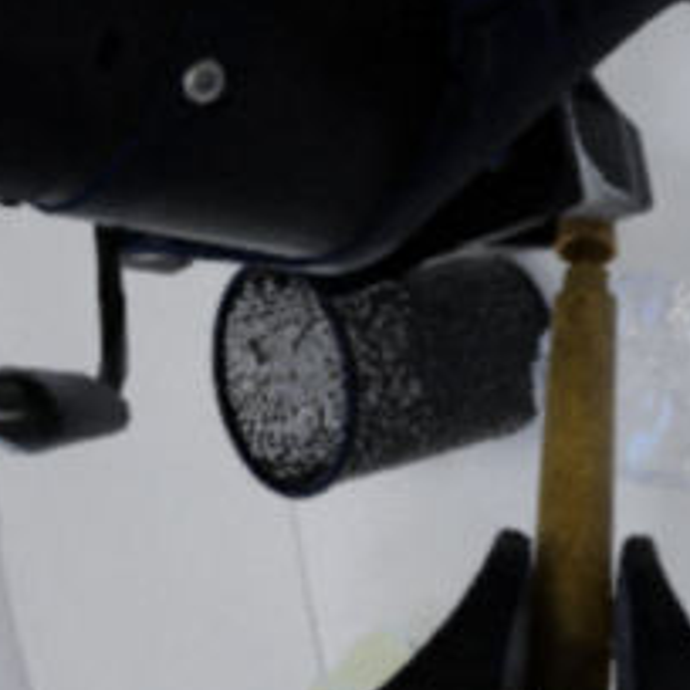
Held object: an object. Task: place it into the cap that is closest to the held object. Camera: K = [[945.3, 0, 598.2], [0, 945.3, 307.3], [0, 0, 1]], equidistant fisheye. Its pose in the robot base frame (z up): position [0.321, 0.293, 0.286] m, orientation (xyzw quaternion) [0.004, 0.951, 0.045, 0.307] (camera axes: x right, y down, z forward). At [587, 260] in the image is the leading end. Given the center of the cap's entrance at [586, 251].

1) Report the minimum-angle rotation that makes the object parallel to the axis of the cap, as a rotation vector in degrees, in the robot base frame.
[-8, 1, -6]

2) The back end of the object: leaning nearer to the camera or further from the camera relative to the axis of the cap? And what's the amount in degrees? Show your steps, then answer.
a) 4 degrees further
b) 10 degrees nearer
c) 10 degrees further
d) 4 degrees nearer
Leading end at [587, 260]
50 mm back along its center line: [578, 453]
If it were straight, that would be at [578, 471]
The difference has a component of 14.9 px nearer to the camera
At about 1.77 px/mm, that's 14.9 / 1.77 = 8.4 mm
Its back end leans asin(8.4 / 50) = 10° that way, so its leading end points further from the camera
Answer: b

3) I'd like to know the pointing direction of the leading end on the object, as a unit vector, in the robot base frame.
[0.36, -0.71, -0.60]

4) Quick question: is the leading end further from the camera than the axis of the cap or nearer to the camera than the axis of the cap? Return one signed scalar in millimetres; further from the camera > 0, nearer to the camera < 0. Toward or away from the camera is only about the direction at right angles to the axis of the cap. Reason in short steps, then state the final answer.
Leading end at [587, 260], cap at [586, 251]
Gap along the axis ≈ 2.5 mm
Pushed straight in, it lands at [588, 250]
Its miss has a component of 0.9 px nearer to the camera
Scale that way ≈ 2.42 px/mm
Offset = 0.9 / 2.42 = 0.4 mm
Answer: -0.4

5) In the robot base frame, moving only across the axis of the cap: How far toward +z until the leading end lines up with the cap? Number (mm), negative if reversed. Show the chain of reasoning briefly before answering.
Move to the right ≈ -0.5 mm, along [-0.80, 0.08, -0.59]
Move further from the camera ≈ 0.4 mm, along [0.52, 0.57, -0.64]
z: -0.5 × -0.59 + 0.4 × -0.64 = 0.0 mm
Answer: 0.0

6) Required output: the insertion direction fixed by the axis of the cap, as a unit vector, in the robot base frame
[0.28, -0.82, -0.50]
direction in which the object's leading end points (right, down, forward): [0.03, -0.77, 0.64]
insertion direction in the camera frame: [0.03, -0.87, 0.50]
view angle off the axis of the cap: 57 degrees
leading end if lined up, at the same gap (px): [585, 260]
